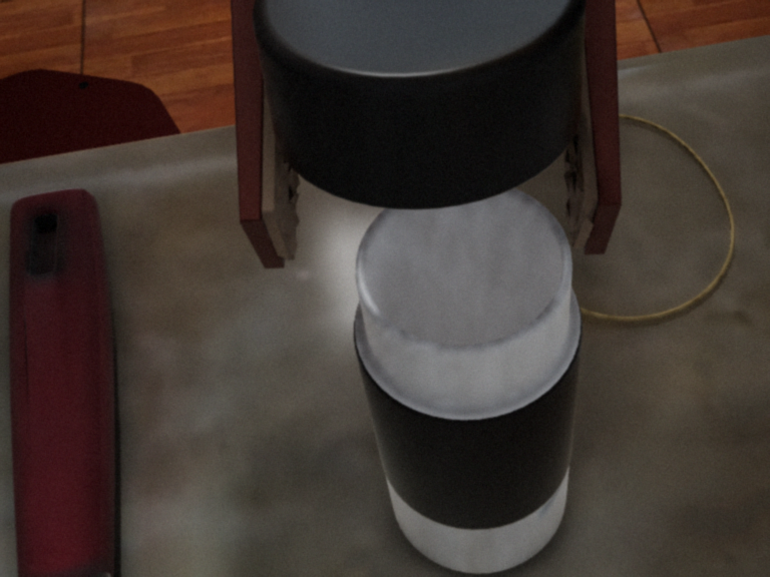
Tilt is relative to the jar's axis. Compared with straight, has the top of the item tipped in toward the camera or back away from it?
It has tipped 10 degrees back away from the camera.
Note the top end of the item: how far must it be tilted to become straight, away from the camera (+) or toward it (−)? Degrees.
-10°
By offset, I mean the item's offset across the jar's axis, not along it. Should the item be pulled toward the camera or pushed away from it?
pulled
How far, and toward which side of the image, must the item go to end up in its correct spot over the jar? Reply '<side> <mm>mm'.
right 4.9mm
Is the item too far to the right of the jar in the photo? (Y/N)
N
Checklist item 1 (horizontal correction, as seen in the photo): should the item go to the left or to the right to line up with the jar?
Right
